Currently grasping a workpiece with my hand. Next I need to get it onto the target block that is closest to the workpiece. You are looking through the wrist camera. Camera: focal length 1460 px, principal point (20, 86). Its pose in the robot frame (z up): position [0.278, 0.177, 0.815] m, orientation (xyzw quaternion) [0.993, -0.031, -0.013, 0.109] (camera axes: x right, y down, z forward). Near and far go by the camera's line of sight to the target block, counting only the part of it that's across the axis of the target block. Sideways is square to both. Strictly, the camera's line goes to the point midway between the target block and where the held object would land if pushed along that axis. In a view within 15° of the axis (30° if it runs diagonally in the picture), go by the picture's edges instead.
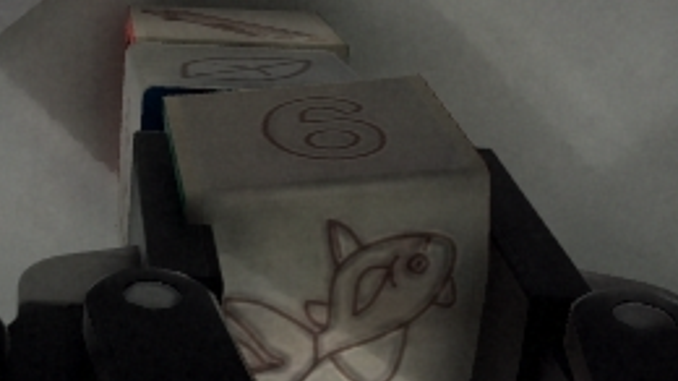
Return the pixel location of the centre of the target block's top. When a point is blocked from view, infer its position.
(257, 208)
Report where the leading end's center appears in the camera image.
(293, 199)
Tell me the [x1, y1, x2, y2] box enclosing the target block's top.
[127, 85, 392, 327]
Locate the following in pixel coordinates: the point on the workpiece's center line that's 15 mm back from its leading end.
(315, 253)
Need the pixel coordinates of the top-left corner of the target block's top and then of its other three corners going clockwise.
(142, 85), (392, 97), (369, 327), (127, 316)
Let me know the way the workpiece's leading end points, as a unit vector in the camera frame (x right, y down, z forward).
[0.01, -0.33, 0.94]
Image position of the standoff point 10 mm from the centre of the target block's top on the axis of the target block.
(269, 235)
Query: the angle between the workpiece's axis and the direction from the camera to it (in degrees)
25 degrees
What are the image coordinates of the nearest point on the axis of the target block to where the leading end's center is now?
(259, 213)
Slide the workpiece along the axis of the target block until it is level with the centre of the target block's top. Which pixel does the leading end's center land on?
(291, 194)
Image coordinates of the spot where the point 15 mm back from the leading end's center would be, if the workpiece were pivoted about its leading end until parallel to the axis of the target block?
(316, 238)
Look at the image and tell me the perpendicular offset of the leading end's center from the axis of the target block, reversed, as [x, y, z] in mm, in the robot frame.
[-4.1, -1.6, 0.0]
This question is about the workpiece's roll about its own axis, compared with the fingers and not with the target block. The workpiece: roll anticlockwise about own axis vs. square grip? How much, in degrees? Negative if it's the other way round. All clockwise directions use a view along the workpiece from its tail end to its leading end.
+8
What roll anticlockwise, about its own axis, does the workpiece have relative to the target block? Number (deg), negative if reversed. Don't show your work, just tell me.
+8
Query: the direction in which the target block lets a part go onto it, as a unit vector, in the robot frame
[0.00, 0.00, -1.00]
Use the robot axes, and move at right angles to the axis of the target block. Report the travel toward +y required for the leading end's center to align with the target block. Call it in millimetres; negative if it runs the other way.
-2
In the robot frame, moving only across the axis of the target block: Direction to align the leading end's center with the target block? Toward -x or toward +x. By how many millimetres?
-x, 4 mm
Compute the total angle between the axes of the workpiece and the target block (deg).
7 degrees
